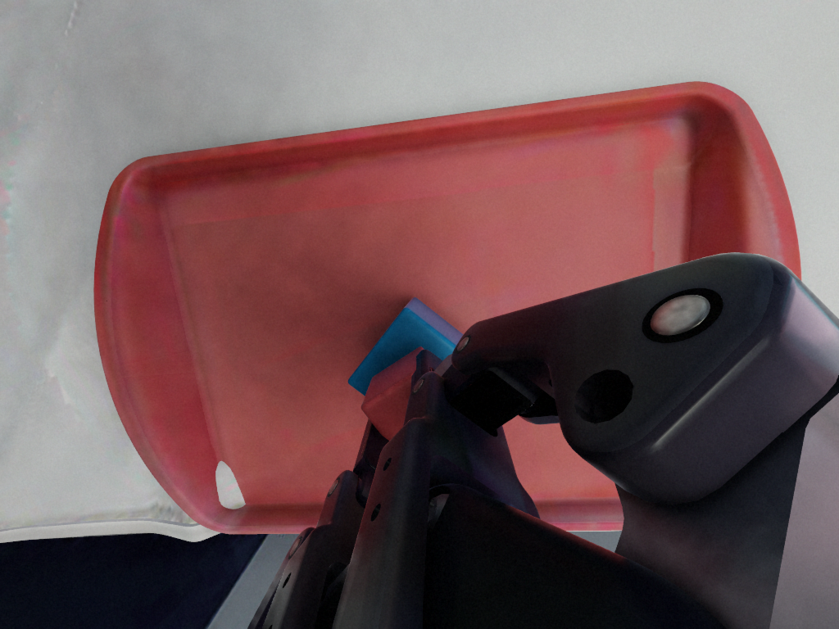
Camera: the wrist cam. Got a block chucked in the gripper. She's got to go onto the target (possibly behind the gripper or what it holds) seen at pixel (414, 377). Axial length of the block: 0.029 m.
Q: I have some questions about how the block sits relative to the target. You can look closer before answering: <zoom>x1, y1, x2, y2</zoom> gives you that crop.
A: <zoom>280, 300, 520, 540</zoom>
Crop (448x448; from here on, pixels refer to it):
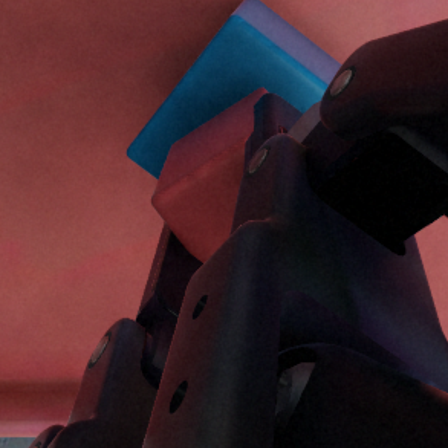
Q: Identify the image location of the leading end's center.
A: (247, 158)
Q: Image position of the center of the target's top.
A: (250, 144)
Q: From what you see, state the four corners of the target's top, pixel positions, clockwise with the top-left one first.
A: (232, 13), (385, 132), (267, 265), (122, 155)
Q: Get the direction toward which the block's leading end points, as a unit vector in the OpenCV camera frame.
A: [-0.01, -0.19, 0.98]
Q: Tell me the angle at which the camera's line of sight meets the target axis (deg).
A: 23°
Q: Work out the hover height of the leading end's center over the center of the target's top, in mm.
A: 2.6 mm
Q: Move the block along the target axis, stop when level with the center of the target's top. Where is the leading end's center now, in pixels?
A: (248, 154)
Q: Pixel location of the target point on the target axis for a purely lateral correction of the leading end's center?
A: (249, 148)
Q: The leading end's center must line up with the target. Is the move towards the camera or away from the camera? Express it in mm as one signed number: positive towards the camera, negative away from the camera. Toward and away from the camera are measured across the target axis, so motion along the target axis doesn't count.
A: 2.8
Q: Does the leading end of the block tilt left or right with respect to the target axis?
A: left
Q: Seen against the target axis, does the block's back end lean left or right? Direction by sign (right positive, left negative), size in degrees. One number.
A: 5
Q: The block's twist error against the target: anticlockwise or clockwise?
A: The twist error is clockwise.
